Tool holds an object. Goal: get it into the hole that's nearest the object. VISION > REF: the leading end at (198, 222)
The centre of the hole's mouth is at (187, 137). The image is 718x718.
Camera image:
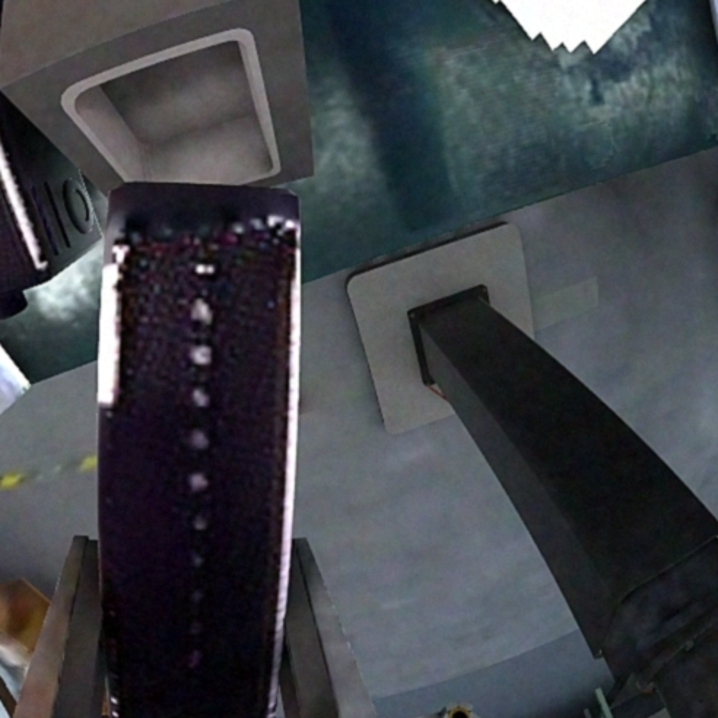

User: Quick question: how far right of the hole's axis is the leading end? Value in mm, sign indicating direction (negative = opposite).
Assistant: -2.5
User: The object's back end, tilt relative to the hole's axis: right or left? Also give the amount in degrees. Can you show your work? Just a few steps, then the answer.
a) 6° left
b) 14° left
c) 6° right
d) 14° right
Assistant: Leading end at (198, 222)
50 mm back along its center line: (193, 384)
If it were straight, that would be at (232, 379)
The difference has a component of 40.2 px left
At about 3.41 px/mm, that's 40.2 / 3.41 = 11.8 mm
Its back end leans asin(11.8 / 50) = 14° that way, so its leading end points right
So: b
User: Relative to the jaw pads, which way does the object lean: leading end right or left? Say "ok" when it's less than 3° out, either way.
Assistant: ok
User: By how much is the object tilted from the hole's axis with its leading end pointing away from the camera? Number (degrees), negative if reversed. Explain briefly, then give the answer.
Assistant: If it were straight, the object would be seen about 64° from end-on
It's seen about 73° from end-on
Its back end leans 73 - 64 = 9° away from the camera, so its leading end points towards the camera
So: -9
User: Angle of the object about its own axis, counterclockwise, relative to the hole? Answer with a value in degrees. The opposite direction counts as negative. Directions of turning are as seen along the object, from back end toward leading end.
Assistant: -16
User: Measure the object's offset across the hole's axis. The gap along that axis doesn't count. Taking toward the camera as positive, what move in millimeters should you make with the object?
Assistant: 9.1 mm
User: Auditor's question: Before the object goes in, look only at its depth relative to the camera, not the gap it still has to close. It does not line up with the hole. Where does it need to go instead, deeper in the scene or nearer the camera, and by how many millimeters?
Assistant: Nearer the camera, 9.1 mm
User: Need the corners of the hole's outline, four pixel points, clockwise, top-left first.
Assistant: (64, 98), (243, 36), (274, 170), (152, 206)
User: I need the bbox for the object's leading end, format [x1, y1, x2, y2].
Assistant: [107, 178, 299, 251]
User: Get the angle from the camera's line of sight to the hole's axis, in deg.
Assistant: 54°
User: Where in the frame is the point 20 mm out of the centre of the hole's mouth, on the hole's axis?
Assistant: (199, 189)
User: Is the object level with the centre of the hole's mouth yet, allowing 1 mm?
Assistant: No
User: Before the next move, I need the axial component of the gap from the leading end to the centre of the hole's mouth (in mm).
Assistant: 26.4 mm
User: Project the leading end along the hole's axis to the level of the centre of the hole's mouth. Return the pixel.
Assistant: (183, 154)
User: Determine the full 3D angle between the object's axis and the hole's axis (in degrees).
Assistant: 16°
